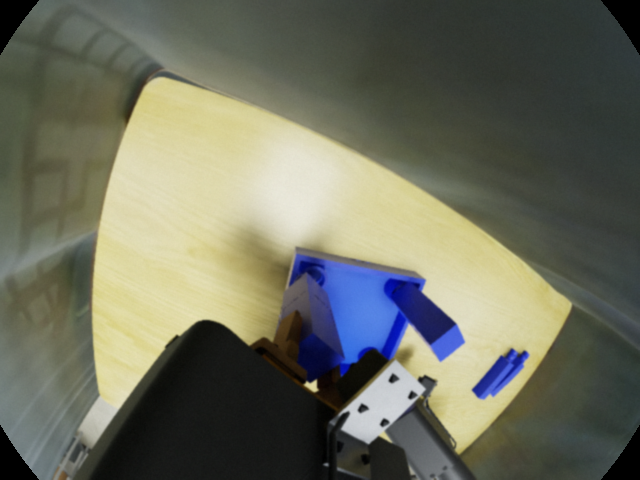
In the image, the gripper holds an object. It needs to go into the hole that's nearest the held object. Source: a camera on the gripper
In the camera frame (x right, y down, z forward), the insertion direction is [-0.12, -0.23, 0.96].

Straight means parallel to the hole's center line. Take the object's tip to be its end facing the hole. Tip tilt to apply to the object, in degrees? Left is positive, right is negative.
+2°

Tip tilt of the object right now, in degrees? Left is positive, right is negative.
-2°

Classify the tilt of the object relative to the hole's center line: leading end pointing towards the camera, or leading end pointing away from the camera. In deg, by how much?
0°

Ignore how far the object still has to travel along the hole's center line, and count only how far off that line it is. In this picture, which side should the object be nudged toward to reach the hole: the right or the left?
It should be nudged toward the right.

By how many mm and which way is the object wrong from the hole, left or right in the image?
9.7 mm left

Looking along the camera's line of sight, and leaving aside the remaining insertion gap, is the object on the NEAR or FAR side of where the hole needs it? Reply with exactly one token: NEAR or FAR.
NEAR

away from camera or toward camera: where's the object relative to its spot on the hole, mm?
toward camera, 2.7 mm

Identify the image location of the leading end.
[304, 282]

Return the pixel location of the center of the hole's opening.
[313, 279]

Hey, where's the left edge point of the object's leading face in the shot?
[295, 284]

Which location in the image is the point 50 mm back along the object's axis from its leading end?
[306, 305]

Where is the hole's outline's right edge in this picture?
[324, 277]

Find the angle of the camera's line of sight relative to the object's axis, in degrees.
23°

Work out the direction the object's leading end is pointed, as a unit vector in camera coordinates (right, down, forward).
[-0.09, -0.23, 0.97]

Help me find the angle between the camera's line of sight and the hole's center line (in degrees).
23°

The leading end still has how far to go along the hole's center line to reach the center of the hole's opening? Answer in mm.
Unclear from this far: about 0 to 20 mm. A closer look would help.

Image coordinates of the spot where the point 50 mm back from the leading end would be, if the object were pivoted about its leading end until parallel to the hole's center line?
[308, 305]

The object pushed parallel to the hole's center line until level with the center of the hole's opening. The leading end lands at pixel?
[304, 279]
